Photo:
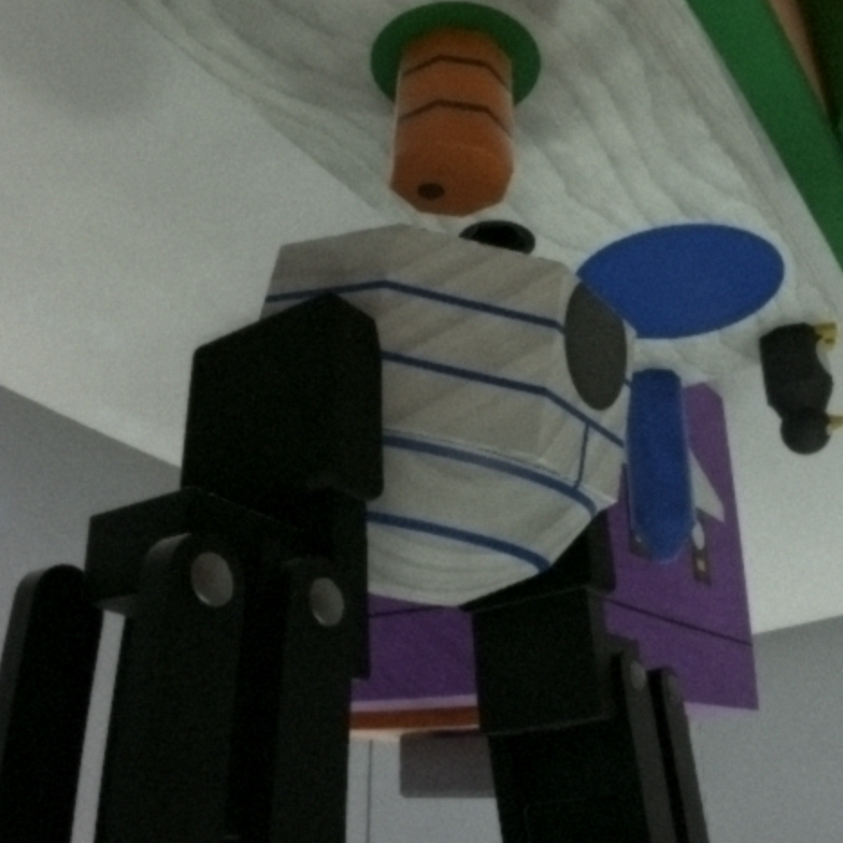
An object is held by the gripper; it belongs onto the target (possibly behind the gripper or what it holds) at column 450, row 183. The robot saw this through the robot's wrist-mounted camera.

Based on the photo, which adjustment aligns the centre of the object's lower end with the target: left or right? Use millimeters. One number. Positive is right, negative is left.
-0.2

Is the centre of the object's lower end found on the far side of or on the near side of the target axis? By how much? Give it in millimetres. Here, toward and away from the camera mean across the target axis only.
3.5 mm to the near side

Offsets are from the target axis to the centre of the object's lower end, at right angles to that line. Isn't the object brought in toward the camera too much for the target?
Yes

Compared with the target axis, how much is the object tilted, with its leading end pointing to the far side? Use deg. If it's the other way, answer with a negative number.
-7

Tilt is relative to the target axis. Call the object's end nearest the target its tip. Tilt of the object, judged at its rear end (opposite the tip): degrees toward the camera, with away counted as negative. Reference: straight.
-7°

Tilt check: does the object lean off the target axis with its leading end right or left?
right

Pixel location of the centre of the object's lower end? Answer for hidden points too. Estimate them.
[449, 315]

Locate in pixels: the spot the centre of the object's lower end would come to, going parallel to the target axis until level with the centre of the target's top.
[452, 166]

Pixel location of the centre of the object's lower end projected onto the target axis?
[447, 331]

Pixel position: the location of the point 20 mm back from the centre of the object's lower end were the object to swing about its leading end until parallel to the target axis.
[446, 487]

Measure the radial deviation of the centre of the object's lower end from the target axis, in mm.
3.5
